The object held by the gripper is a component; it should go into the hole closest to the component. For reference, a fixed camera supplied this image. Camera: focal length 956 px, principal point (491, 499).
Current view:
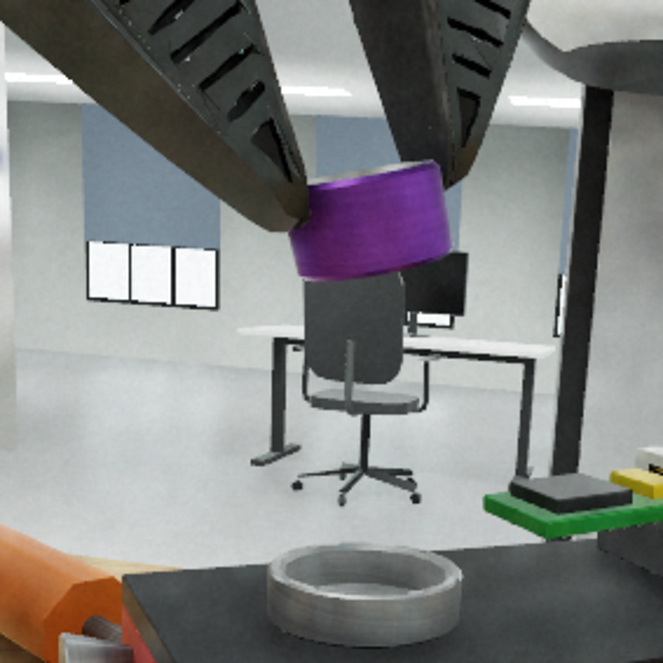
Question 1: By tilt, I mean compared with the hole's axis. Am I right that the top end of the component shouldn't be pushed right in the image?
No
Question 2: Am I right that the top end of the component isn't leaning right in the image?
Yes
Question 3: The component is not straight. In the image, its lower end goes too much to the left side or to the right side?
right
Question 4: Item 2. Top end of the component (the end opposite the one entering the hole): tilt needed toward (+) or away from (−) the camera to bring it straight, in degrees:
-9°
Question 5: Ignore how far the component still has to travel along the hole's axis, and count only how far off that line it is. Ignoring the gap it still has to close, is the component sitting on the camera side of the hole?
No
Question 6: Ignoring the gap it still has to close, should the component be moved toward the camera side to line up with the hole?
Yes
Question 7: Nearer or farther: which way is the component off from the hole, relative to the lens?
Farther
